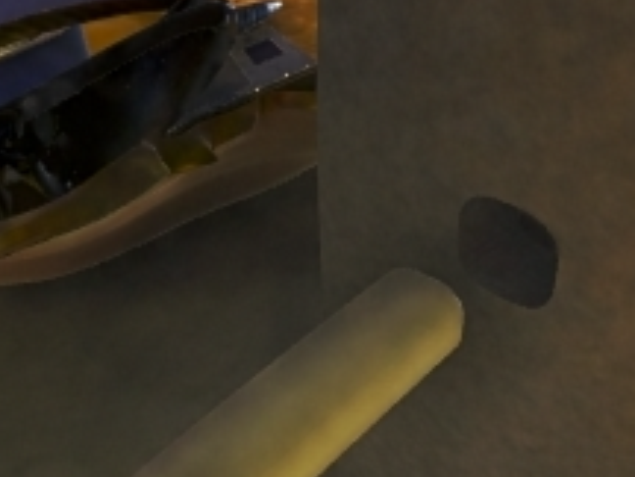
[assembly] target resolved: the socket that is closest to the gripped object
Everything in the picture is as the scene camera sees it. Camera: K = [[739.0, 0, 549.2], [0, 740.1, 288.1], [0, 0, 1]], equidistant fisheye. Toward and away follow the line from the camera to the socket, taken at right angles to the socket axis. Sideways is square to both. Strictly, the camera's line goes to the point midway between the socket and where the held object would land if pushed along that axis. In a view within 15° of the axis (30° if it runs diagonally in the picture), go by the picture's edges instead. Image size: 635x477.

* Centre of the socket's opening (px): (505, 253)
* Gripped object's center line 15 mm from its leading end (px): (342, 378)
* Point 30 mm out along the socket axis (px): (302, 392)
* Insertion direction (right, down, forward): [0.54, -0.43, 0.73]
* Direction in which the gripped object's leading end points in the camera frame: [0.50, -0.50, 0.71]
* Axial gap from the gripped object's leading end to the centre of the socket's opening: 6 mm
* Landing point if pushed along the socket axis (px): (462, 280)
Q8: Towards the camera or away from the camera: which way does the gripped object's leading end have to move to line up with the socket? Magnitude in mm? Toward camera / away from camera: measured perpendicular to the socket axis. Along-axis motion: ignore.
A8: 9 mm towards
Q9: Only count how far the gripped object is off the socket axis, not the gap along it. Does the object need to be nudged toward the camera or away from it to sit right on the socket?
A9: Toward it
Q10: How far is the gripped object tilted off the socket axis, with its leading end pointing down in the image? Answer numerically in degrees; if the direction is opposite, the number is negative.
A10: -5
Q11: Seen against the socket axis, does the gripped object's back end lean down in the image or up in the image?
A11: Down
